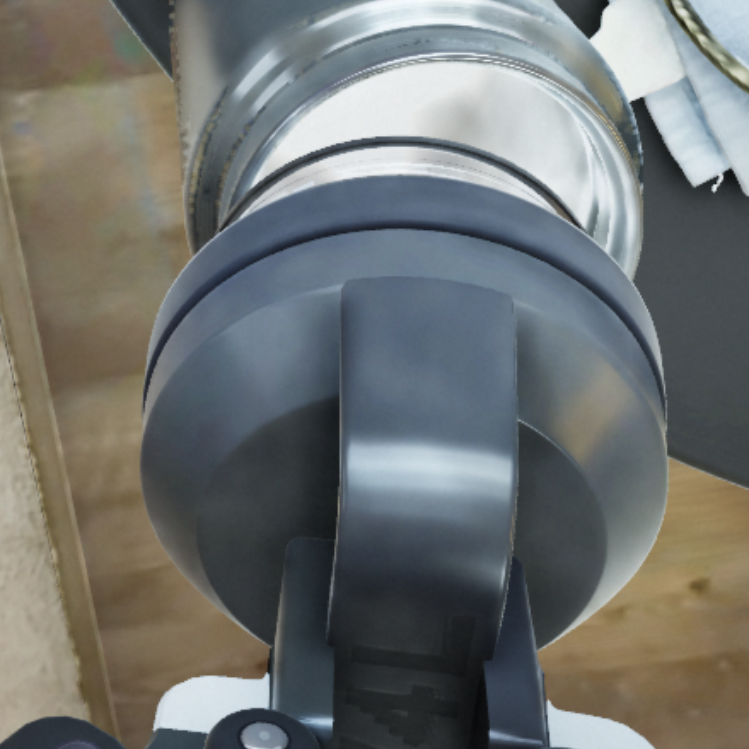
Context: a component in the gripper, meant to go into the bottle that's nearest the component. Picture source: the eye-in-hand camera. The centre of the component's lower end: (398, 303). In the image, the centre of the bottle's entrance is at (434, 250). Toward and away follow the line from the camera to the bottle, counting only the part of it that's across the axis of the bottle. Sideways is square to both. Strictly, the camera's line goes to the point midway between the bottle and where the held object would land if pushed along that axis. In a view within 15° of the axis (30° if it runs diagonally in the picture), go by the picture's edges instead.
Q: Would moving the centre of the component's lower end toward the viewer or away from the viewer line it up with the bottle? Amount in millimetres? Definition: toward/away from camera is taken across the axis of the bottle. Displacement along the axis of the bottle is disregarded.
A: 1.8 mm toward
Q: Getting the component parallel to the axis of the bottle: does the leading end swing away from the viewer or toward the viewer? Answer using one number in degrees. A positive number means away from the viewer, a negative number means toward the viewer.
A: 3
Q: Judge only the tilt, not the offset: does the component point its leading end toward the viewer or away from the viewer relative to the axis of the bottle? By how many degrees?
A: 3° toward
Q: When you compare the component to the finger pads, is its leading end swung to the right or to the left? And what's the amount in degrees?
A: 0°
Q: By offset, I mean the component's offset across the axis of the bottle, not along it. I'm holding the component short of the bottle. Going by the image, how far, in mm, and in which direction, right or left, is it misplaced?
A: 9.0 mm, left
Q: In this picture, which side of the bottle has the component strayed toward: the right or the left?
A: It has strayed toward the left.
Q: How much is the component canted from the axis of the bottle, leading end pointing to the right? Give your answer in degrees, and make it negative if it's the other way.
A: 12
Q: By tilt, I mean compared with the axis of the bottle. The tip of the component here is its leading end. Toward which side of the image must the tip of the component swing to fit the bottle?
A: Left
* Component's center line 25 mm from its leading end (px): (398, 399)
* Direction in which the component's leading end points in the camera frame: [0.12, -0.51, 0.85]
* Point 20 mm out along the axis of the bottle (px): (458, 308)
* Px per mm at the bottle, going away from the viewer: 5.0
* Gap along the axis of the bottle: 9.3 mm
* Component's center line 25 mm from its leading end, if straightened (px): (427, 384)
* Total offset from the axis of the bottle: 9.2 mm
